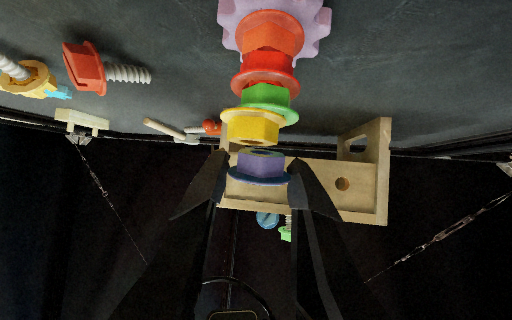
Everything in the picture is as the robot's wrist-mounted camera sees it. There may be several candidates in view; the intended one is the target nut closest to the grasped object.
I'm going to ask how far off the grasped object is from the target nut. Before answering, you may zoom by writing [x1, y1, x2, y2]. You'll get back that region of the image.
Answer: [180, 90, 320, 230]
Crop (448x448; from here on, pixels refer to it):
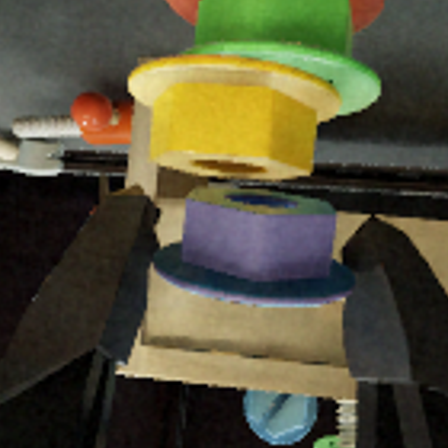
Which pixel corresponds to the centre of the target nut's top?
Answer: [228, 168]
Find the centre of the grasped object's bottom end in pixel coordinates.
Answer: [261, 199]
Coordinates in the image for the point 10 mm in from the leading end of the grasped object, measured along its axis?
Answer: [255, 257]
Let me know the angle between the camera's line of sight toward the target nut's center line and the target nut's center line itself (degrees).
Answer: 82°
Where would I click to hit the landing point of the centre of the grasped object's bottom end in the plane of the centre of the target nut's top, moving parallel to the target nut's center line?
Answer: [263, 173]
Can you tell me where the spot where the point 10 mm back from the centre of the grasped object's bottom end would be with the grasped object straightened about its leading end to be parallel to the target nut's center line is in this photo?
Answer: [256, 259]
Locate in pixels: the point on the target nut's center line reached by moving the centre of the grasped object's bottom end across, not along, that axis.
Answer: [226, 194]
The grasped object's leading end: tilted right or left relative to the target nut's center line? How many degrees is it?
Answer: right, 1°
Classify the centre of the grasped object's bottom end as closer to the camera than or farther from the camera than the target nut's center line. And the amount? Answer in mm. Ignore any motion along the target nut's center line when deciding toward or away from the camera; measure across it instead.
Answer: Unclear from this view: somewhere between 7.0 mm closer and 8.0 mm farther. I'd look again from closer, or from another side.
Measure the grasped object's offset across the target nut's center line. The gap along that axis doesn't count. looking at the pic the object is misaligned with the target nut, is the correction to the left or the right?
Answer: to the left
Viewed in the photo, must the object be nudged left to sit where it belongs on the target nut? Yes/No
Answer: Yes
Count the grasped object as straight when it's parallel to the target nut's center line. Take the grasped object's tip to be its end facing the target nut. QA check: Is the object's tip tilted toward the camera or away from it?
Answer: The tip is tilted 14° toward the camera.
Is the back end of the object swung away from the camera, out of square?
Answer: Yes
